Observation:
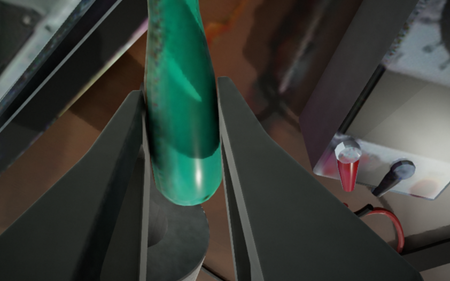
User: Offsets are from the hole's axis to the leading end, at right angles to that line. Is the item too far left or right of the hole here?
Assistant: right

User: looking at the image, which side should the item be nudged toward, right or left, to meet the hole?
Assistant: left

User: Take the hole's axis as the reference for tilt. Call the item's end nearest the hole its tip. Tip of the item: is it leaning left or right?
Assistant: Right.

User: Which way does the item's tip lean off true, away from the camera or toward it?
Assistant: Toward

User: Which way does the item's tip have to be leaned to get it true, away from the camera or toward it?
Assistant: Away
